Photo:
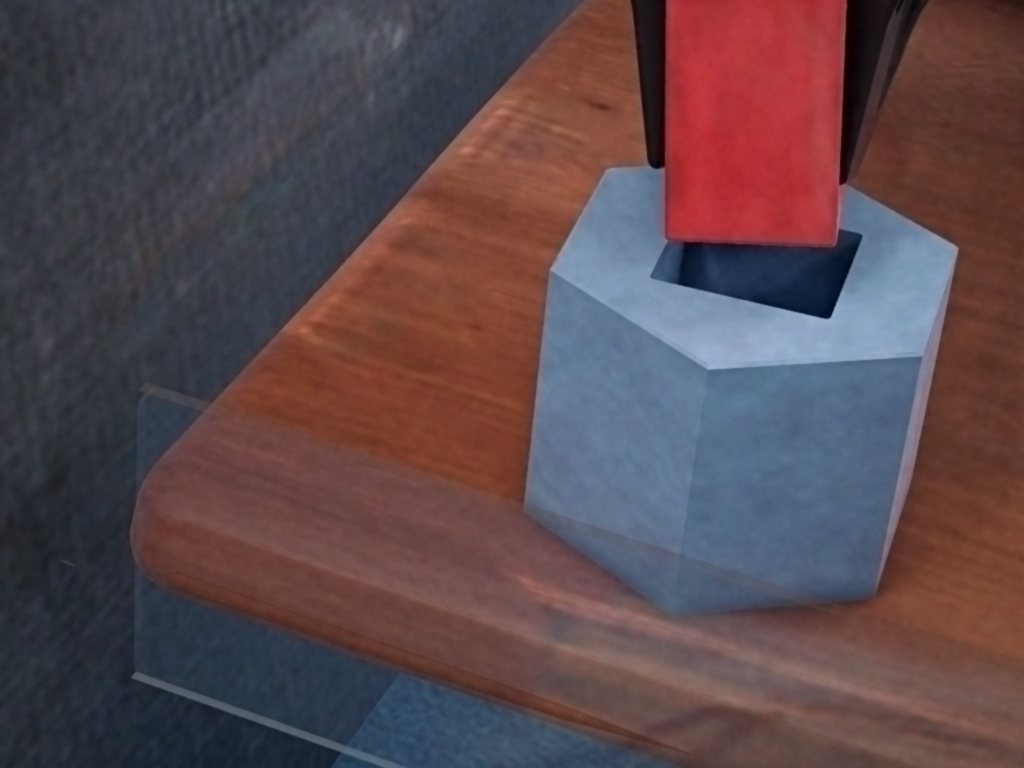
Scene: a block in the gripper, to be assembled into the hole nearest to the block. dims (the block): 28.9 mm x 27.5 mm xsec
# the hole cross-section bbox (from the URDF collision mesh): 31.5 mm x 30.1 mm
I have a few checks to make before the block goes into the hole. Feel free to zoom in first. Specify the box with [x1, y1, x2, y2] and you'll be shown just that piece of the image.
[464, 0, 1024, 560]
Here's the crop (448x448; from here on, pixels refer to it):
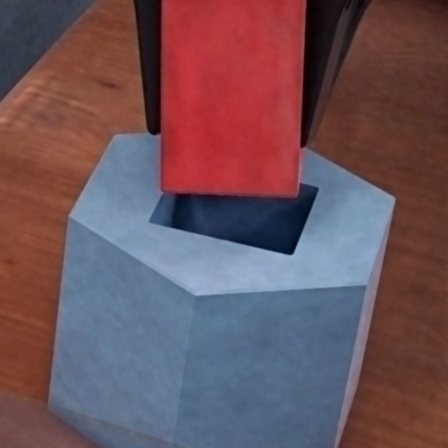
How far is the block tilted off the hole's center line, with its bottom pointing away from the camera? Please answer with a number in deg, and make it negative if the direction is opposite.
-9
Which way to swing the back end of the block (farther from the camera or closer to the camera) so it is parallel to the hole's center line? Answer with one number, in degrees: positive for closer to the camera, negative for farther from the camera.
9
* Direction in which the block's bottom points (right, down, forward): [0.02, 0.91, 0.42]
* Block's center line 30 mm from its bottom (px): (236,39)
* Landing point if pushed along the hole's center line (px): (229,200)
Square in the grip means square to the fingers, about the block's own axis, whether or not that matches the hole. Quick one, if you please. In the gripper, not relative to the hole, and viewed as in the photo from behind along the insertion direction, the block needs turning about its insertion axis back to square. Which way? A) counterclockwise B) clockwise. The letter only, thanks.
B
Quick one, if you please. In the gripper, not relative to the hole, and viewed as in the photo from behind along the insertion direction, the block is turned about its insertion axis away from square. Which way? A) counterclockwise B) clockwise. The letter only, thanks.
A
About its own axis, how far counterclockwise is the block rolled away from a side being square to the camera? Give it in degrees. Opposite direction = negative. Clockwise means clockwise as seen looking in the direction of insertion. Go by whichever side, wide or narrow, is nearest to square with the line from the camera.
-4
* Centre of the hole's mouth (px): (235,204)
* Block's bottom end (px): (233,172)
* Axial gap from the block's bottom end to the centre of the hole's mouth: 6.9 mm
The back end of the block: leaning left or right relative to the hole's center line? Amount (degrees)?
Left, 7 deg
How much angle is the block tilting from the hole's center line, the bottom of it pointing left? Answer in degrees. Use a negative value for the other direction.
-7
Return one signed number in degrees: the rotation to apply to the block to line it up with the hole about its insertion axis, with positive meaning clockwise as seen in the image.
8
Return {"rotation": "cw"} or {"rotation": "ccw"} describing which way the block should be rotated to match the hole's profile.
{"rotation": "cw"}
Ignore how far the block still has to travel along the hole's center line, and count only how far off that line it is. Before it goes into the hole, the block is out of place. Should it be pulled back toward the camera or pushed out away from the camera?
Pulled back
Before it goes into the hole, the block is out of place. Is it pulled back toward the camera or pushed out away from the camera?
Pushed out
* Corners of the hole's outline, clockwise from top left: (181,156), (319,187), (292,255), (147,222)
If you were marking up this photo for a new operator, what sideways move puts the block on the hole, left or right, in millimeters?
Right, 1.5 mm
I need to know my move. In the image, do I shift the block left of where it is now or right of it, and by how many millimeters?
Right of it, 1.5 mm
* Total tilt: 11 deg
